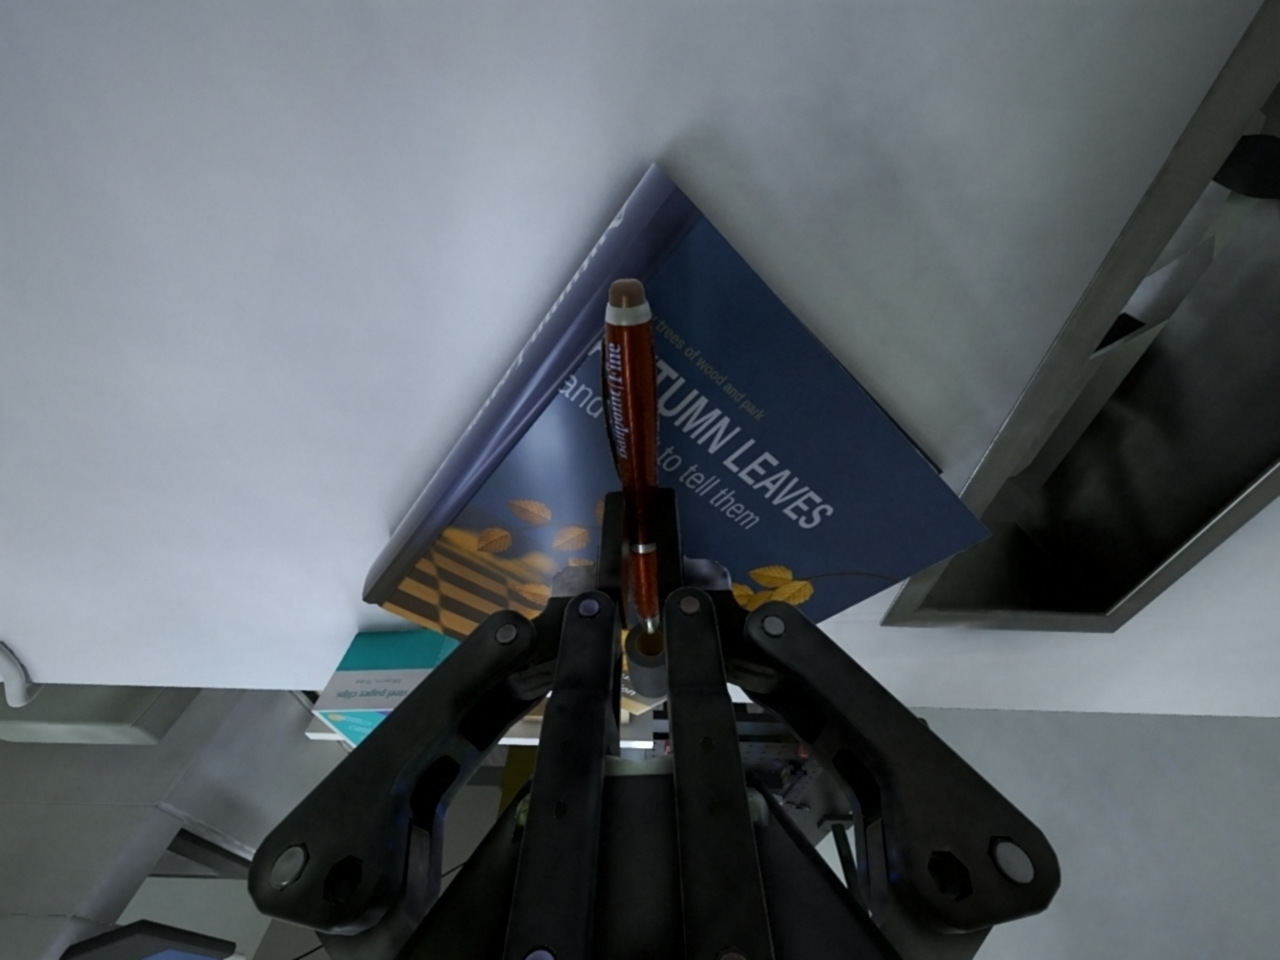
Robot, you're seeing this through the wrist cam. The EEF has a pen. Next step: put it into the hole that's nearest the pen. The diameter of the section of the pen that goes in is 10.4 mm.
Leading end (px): (650, 630)
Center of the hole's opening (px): (650, 642)
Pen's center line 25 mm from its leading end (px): (647, 592)
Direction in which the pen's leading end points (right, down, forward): [0.06, 0.79, 0.61]
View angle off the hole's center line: 32 deg
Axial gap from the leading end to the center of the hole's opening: 2.9 mm
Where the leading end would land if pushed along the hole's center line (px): (650, 634)
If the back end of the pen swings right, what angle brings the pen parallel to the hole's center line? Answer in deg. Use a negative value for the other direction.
0
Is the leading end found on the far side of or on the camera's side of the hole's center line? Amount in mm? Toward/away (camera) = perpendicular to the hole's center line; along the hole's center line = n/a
4.1 mm to the far side
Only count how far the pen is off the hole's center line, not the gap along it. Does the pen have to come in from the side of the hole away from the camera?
Yes
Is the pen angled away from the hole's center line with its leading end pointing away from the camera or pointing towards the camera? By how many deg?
0 deg
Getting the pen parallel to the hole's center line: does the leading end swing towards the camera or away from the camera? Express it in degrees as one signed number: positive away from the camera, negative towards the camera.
0
